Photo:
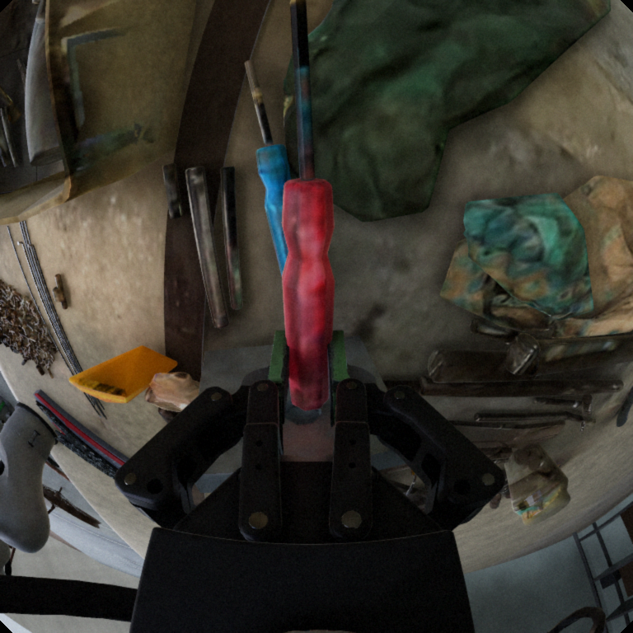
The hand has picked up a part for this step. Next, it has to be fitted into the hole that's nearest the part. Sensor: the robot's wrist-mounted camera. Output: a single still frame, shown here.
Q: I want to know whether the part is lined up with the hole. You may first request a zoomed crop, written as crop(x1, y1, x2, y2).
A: crop(200, 250, 390, 440)
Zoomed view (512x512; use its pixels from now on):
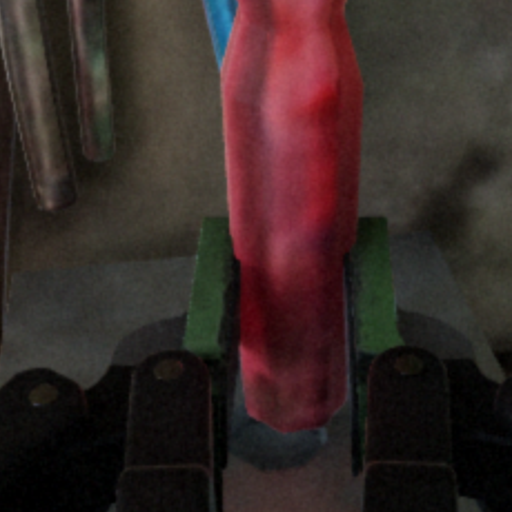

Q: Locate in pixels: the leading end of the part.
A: (294, 398)

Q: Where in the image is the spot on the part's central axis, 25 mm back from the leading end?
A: (292, 320)

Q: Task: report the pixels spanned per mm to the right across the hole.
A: 4.2

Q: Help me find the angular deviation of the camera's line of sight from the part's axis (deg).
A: 40

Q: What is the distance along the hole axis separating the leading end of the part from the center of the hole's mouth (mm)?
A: 15

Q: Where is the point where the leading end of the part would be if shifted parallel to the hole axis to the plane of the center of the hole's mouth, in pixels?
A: (295, 440)

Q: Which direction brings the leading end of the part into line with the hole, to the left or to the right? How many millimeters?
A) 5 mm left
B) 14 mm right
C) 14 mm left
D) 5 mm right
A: A

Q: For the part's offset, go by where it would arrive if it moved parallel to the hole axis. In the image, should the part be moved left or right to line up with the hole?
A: Left

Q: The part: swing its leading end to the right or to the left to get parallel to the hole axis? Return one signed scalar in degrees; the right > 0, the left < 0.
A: -1

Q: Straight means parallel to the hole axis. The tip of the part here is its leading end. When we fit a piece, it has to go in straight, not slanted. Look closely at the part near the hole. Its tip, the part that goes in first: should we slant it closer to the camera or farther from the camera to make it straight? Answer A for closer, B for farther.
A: A

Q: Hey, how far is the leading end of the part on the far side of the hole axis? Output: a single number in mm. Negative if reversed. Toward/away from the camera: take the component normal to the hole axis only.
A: -3

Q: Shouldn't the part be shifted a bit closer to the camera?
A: No
